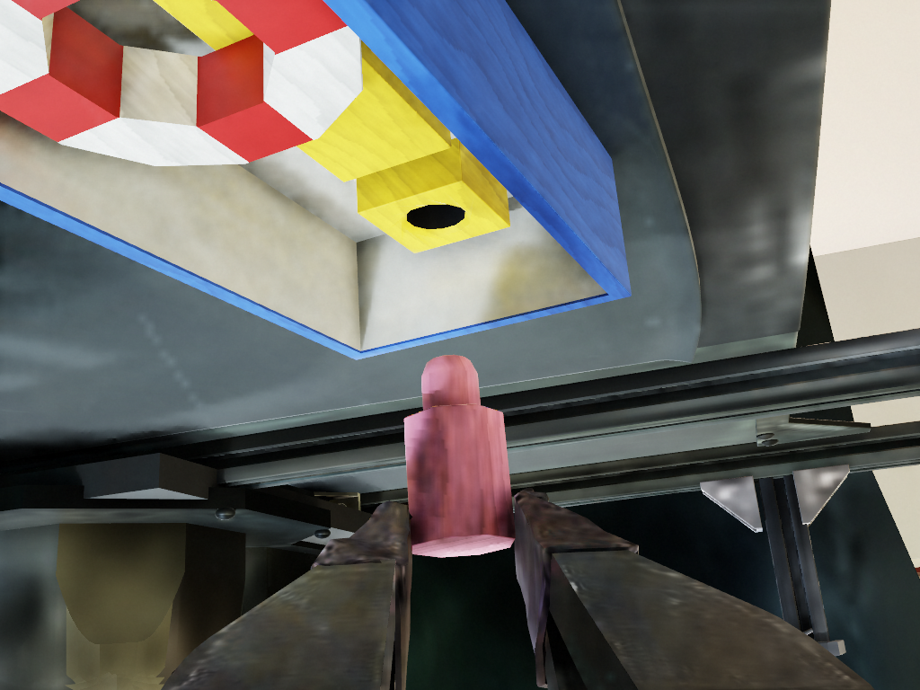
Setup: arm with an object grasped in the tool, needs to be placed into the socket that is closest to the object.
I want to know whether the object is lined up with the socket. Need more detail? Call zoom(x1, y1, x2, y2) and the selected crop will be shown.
zoom(120, 130, 630, 640)
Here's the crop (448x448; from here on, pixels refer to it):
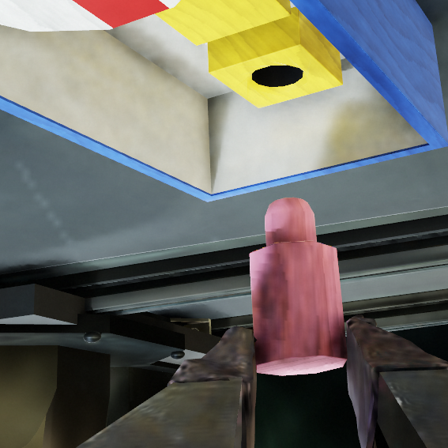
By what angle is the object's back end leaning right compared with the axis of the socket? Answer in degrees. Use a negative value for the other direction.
0
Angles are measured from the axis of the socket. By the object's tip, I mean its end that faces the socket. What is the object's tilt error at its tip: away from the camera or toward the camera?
The tip is off by 5° away from the camera.
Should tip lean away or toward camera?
toward
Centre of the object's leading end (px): [288, 204]
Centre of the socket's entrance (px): [277, 79]
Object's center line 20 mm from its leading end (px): [295, 299]
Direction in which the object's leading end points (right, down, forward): [-0.08, -0.92, 0.39]
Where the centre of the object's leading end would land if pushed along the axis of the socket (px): [278, 75]
